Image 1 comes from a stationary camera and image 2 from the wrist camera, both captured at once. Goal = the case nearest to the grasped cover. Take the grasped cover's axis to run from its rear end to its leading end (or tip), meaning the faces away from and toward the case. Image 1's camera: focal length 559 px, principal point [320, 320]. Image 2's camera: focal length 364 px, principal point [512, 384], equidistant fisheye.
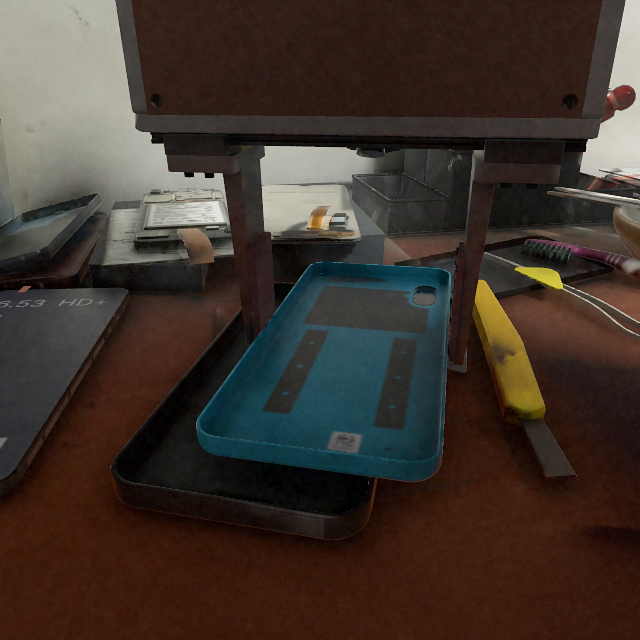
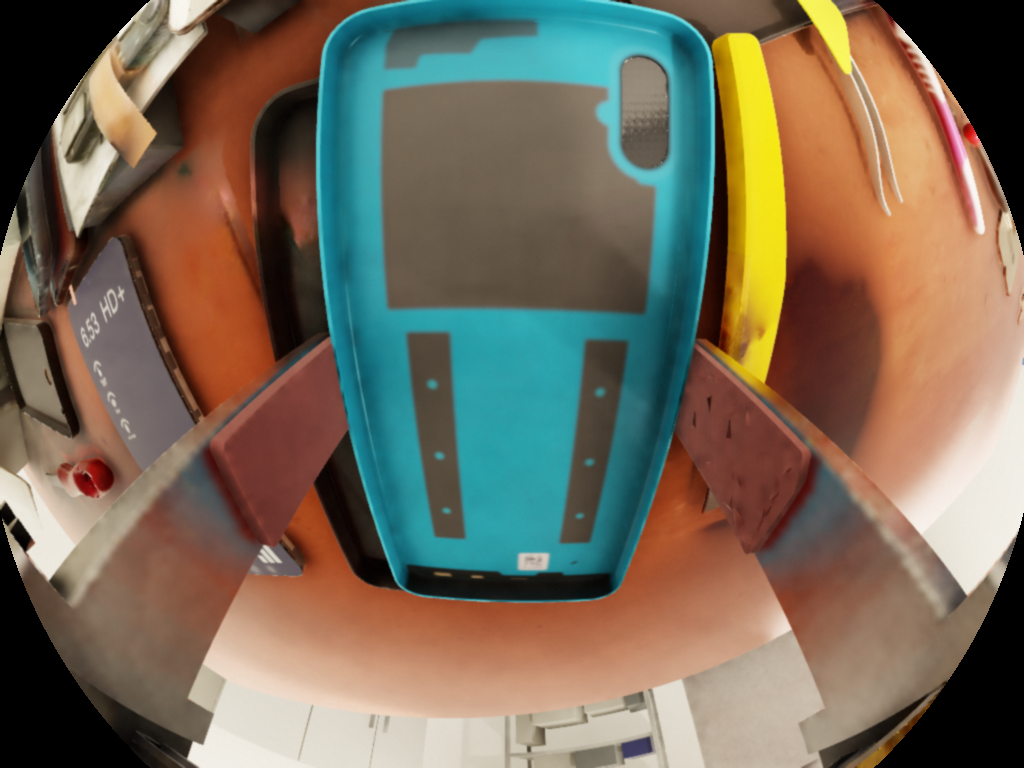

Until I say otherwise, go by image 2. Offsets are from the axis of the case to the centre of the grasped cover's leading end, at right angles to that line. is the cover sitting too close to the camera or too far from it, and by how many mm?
too close to the camera, 17.0 mm

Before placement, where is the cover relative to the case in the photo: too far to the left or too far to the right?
It's too far to the right.

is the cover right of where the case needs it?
yes
